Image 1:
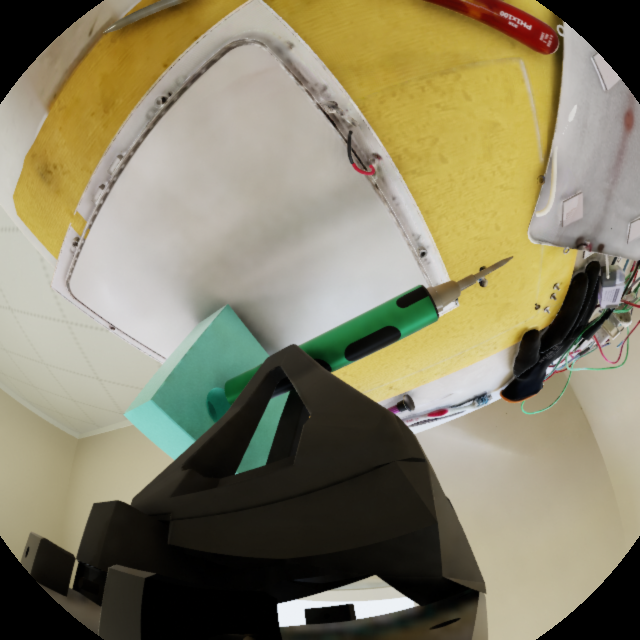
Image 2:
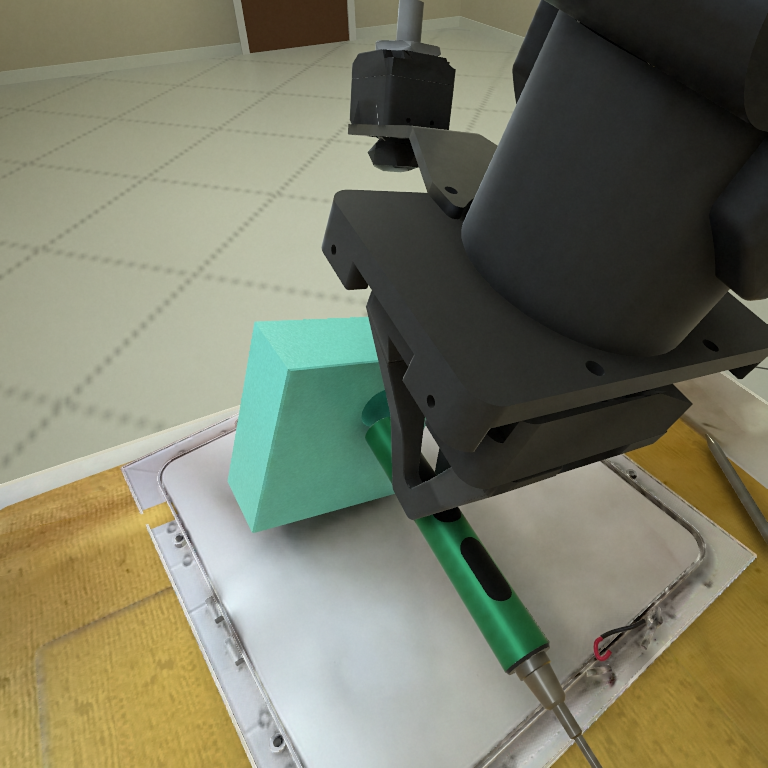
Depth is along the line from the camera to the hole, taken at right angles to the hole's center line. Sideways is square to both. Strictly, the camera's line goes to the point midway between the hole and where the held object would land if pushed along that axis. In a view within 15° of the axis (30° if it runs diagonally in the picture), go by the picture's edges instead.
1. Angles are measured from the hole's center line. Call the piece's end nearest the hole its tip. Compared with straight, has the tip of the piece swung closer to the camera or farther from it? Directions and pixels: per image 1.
closer

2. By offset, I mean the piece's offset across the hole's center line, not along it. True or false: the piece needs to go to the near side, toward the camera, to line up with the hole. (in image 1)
True

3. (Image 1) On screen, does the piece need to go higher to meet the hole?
No

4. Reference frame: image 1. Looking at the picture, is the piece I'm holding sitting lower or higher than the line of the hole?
higher

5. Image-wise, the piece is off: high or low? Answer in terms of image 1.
High
